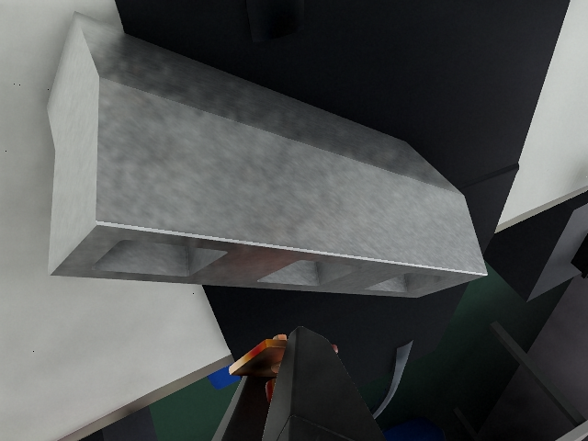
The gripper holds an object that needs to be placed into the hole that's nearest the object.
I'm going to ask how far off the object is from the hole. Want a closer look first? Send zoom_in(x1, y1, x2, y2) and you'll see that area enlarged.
zoom_in(120, 141, 420, 441)
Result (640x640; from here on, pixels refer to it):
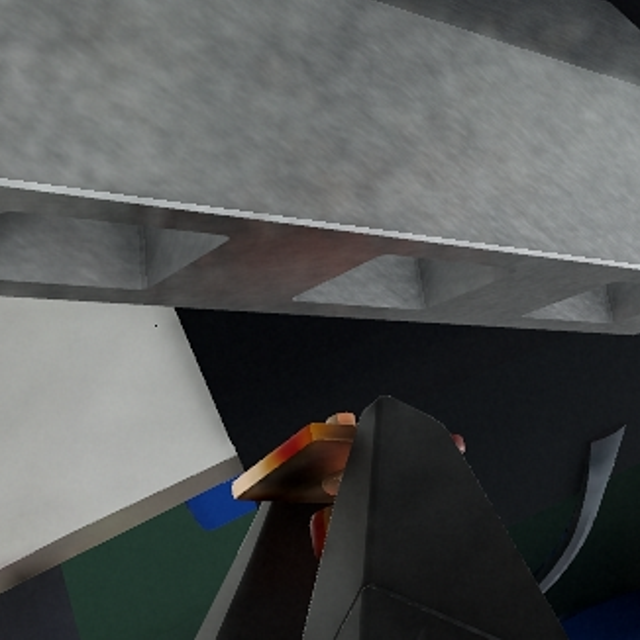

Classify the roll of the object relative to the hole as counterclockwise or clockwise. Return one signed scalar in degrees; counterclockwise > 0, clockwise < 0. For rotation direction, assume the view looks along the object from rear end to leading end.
1

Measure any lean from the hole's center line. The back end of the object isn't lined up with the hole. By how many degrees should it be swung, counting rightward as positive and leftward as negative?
-4°

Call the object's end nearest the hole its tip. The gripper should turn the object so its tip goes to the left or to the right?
So the tip goes to the right.

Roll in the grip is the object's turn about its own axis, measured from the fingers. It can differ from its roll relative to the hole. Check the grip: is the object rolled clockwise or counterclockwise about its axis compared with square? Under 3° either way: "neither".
neither

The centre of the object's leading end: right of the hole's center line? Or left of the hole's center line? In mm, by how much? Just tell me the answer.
Left, 11.5 mm

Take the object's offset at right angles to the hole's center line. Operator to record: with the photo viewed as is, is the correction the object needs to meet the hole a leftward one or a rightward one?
Rightward

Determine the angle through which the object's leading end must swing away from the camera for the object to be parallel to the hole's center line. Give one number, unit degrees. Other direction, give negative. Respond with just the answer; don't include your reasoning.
-13

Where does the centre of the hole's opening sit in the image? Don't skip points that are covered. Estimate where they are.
[405, 285]

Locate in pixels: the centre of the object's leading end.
[340, 418]

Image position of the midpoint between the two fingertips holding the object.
[357, 462]

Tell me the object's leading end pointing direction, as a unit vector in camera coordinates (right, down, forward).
[-0.20, -0.79, 0.57]

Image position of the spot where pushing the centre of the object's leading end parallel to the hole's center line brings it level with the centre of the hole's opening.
[325, 296]
